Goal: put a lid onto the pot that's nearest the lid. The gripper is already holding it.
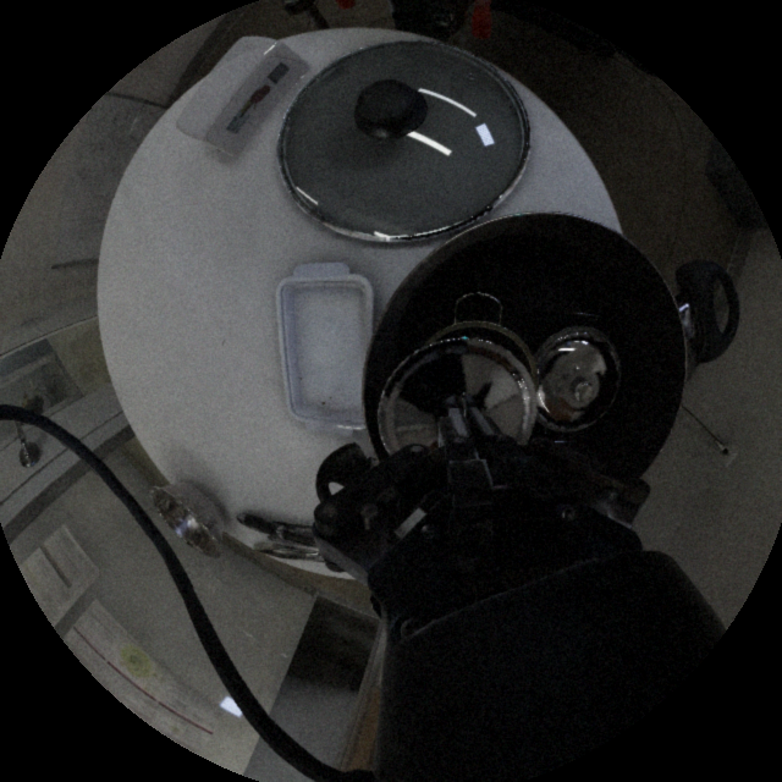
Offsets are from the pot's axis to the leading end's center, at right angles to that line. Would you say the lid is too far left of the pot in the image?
Yes
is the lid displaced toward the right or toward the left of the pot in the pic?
toward the left
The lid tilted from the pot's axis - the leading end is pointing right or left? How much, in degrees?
8.9° left
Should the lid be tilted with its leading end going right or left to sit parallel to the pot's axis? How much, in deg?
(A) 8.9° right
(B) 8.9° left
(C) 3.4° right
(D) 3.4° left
A
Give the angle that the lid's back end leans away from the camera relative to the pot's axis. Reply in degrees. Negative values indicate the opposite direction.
-1.9
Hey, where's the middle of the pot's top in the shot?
[474, 387]
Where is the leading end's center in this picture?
[460, 418]
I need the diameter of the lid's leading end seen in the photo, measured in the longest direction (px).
160
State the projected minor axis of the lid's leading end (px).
143
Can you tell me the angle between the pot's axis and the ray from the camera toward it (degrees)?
23.2
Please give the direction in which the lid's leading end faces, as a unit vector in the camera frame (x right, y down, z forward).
[0.05, -0.34, 0.94]
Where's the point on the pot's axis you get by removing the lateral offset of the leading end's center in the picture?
[479, 413]
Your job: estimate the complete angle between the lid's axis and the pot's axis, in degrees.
9.1
